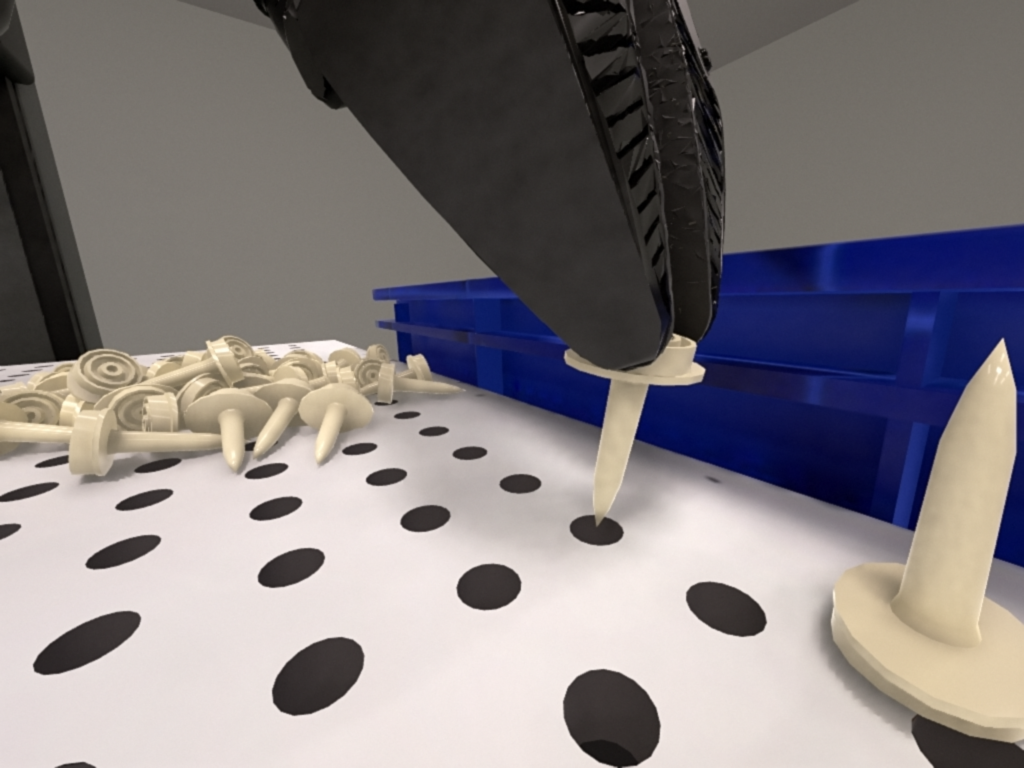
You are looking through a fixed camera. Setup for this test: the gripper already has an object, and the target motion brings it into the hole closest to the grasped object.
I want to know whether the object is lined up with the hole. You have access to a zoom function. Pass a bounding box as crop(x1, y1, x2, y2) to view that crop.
crop(490, 370, 720, 600)
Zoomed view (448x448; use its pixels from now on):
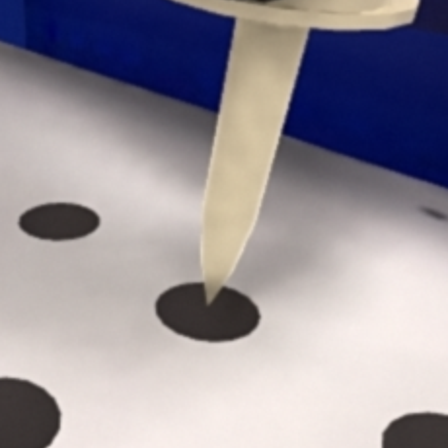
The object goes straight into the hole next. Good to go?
No. Tilt the object's upper end 9 deg left and 5 deg away from the camera, pivoting on its bottom. Then slide it straight in.
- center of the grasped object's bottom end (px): (207, 306)
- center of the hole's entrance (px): (206, 310)
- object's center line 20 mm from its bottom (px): (249, 125)
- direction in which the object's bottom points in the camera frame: [-0.12, 0.94, 0.33]
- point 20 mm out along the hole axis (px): (211, 118)
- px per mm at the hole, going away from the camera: 5.8
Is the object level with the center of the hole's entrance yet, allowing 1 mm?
yes
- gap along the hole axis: 0.4 mm
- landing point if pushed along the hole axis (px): (207, 310)
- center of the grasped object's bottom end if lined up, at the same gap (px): (207, 306)
